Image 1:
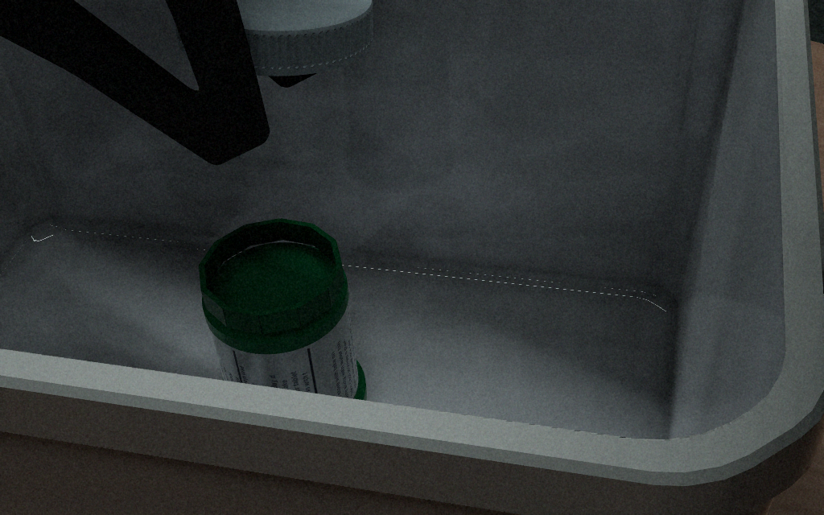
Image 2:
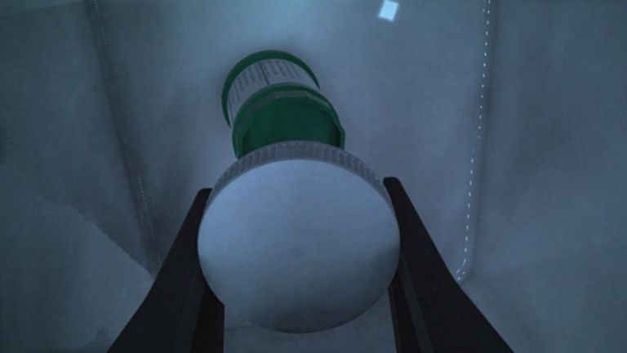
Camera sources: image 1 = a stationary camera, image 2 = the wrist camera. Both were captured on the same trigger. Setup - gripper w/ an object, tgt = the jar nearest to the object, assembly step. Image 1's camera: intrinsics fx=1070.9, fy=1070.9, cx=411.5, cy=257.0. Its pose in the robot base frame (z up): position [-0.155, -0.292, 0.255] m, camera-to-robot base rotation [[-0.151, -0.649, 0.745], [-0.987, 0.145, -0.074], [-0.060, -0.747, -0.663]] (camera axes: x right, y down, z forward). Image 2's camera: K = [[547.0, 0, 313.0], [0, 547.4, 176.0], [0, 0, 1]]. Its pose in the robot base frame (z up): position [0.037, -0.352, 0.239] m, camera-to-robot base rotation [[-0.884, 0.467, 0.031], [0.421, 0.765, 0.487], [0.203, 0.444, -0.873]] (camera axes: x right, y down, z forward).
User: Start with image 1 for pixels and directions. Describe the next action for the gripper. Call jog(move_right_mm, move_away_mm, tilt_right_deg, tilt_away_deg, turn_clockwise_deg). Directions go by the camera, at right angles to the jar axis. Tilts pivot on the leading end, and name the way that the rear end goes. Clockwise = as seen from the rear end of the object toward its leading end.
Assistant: jog(-10.3, -3.9, -8, -8, 0)
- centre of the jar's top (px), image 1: [270, 264]
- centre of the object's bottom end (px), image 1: [275, 37]
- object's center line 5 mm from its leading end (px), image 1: [275, 15]
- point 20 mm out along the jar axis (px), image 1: [257, 200]
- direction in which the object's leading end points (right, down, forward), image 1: [-0.05, 0.84, 0.53]
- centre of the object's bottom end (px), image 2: [299, 230]
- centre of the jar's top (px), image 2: [292, 148]
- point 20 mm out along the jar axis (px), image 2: [304, 176]
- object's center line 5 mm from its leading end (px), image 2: [299, 242]
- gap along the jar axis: 58.6 mm
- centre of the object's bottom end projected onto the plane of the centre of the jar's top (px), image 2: [265, 129]
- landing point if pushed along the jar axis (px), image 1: [309, 246]
